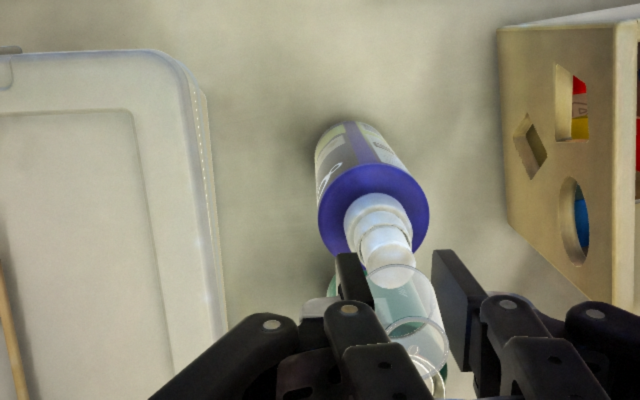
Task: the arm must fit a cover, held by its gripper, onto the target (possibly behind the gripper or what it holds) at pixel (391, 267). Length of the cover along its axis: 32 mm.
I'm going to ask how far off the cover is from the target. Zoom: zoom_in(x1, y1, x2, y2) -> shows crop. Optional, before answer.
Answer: zoom_in(310, 190, 520, 400)
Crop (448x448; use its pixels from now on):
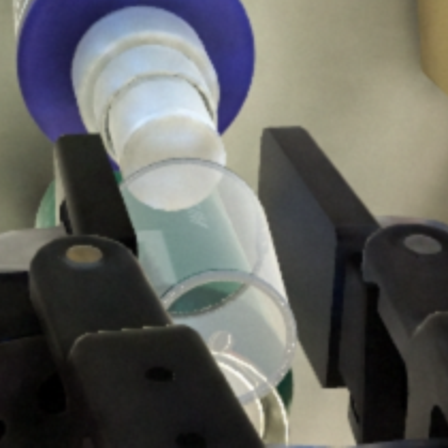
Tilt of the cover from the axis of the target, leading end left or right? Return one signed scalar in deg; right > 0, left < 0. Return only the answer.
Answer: -1
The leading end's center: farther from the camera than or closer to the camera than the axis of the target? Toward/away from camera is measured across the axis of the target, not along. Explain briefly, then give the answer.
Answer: Leading end at (181, 238), target at (173, 164)
Gap along the axis ≈ 20.1 mm
Pushed straight on, it lands at (162, 181)
Its miss has a component of 12.5 px farther from the camera
Scale that way ≈ 5.49 px/mm
Offset = 12.5 / 5.49 = 2.3 mm
So: farther
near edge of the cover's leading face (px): (154, 161)
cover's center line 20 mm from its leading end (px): (204, 299)
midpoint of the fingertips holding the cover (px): (176, 187)
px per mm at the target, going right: 6.1
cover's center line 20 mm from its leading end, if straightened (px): (204, 309)
